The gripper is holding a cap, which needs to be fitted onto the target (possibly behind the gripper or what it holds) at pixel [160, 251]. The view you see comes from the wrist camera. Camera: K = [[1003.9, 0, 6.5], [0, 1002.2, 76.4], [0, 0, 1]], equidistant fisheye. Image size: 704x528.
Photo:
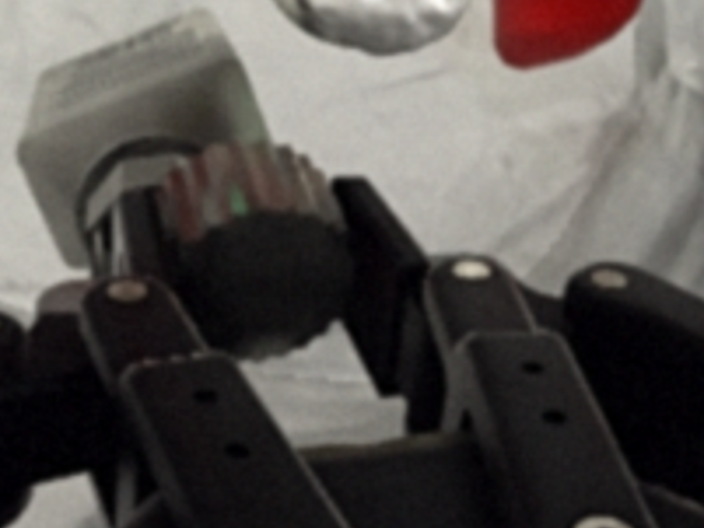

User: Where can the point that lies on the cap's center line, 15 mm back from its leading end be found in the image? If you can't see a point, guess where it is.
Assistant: (256, 276)
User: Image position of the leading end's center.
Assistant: (239, 221)
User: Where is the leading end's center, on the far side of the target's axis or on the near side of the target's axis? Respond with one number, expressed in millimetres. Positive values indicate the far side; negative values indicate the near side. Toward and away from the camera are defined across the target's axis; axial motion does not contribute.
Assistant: -6.4
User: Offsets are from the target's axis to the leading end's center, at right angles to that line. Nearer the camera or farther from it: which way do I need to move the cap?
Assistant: Farther from it.
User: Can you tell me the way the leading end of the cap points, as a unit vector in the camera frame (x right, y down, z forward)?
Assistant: [0.02, -0.46, 0.89]
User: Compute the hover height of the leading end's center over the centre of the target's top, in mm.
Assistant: 8.4 mm
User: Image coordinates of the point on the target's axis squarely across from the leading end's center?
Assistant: (162, 271)
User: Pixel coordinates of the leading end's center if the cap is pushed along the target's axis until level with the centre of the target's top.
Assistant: (234, 203)
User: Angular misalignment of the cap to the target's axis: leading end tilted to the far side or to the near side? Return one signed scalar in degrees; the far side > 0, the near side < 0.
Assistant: -14
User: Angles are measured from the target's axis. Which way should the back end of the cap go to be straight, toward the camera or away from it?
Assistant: Toward the camera, by 14°.
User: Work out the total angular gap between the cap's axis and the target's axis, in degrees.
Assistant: 14°
